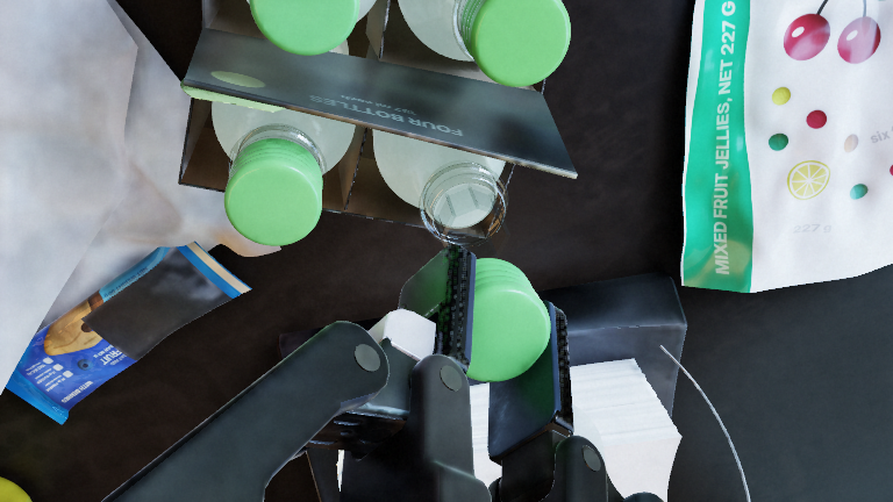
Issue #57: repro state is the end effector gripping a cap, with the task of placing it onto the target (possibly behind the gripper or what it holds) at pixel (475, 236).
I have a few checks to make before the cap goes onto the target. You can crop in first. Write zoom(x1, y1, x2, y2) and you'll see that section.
zoom(360, 150, 630, 420)
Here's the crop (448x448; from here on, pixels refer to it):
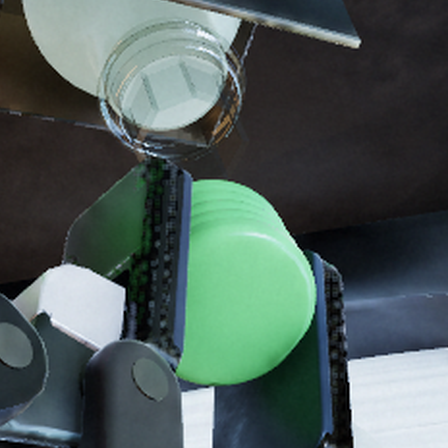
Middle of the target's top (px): (191, 143)
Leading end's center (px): (201, 254)
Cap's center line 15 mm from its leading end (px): (226, 302)
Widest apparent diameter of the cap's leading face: 170 px
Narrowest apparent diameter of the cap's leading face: 147 px
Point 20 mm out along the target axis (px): (214, 204)
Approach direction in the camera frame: [-0.14, -0.49, 0.86]
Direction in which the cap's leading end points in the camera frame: [-0.18, -0.38, 0.91]
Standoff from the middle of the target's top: 31 mm
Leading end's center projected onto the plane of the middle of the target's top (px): (168, 155)

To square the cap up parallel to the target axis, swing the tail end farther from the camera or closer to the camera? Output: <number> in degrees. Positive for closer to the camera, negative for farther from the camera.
-6

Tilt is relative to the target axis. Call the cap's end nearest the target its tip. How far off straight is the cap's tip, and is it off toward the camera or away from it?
6°, away from the camera

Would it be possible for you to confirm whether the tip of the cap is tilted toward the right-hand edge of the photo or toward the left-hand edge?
It is tilted toward the left-hand edge.

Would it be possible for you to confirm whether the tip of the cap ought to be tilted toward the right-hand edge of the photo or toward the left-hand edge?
It ought to be tilted toward the right-hand edge.
